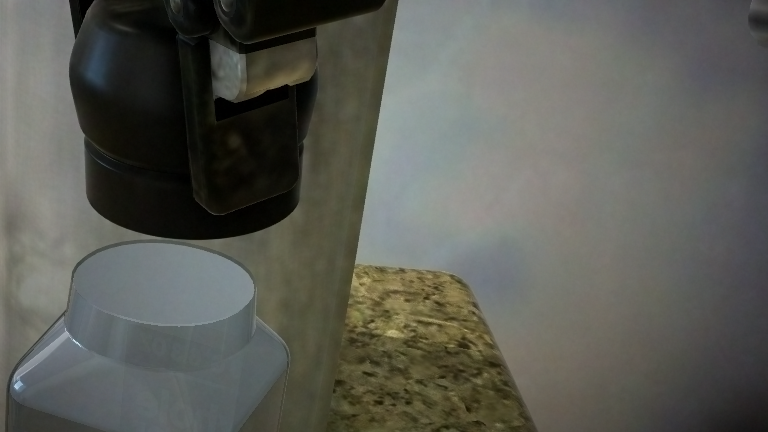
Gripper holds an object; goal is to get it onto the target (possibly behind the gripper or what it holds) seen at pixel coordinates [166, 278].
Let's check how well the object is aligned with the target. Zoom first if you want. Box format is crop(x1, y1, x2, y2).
crop(10, 70, 350, 410)
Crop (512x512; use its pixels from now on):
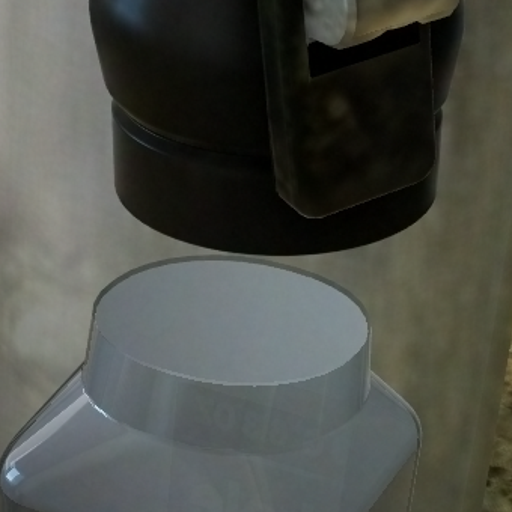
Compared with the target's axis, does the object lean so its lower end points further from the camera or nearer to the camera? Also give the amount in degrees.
further, 3 deg
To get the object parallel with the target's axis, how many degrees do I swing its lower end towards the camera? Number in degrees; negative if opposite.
3
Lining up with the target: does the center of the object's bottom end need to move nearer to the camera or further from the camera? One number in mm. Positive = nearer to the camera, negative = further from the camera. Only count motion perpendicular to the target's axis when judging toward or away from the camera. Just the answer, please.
1
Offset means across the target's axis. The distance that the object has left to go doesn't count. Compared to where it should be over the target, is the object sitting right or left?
right
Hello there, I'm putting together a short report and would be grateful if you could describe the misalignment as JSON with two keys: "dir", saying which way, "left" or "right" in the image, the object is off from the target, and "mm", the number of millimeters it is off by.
{"dir": "right", "mm": 4}
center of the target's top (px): [235, 314]
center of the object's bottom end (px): [278, 183]
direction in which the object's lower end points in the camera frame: [-0.10, 0.89, 0.44]
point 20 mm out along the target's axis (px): [246, 195]
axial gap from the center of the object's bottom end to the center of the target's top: 22 mm
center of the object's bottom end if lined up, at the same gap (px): [248, 181]
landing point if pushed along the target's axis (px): [264, 315]
